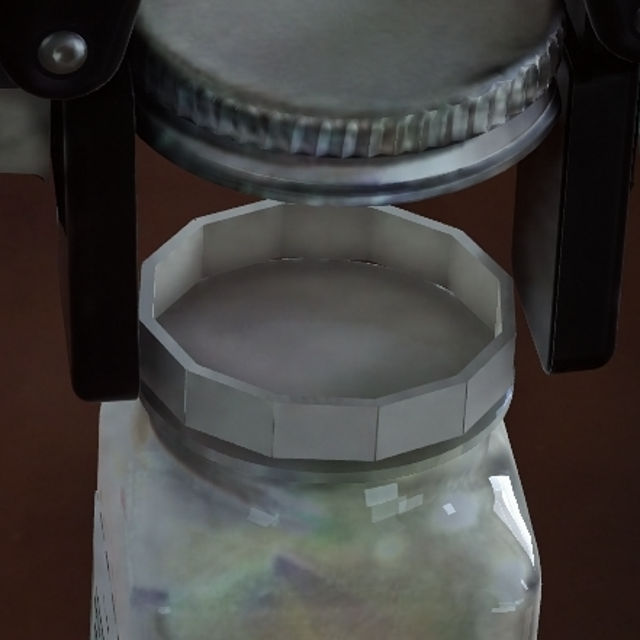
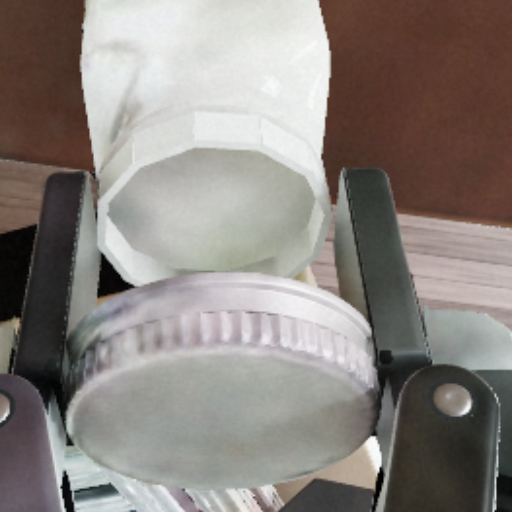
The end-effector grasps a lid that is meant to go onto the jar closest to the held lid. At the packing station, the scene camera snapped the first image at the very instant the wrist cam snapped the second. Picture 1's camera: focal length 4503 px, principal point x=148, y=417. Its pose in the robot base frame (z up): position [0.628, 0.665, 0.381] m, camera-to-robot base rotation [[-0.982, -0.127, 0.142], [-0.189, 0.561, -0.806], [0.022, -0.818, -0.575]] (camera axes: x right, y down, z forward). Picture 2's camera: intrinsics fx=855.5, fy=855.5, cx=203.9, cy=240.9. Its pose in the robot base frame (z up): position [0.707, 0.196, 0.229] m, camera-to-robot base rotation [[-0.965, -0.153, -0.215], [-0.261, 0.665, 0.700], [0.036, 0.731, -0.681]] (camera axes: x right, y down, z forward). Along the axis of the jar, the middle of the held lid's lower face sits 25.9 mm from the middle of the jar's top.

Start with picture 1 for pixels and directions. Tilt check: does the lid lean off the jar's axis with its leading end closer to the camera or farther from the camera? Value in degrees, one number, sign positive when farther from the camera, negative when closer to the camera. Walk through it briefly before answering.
If it were straight, the lid would be seen about 59° from end-on
It's seen about 55° from end-on
Its rear end leans 59 - 55 = 4° closer to the camera, so its leading end points farther from the camera
So: +4
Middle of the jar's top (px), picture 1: x=327, y=297
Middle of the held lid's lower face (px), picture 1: x=336, y=74
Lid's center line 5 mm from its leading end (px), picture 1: x=338, y=31
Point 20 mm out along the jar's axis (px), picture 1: x=336, y=126
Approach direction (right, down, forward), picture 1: [-0.02, 0.82, 0.57]
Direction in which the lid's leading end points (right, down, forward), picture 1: [-0.02, 0.77, 0.63]
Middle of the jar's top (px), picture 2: x=213, y=230
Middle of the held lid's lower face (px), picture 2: x=219, y=363
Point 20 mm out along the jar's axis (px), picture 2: x=219, y=329
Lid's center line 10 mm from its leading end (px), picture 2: x=222, y=428
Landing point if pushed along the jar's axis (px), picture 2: x=211, y=230
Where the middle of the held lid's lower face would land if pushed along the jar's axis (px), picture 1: x=324, y=298
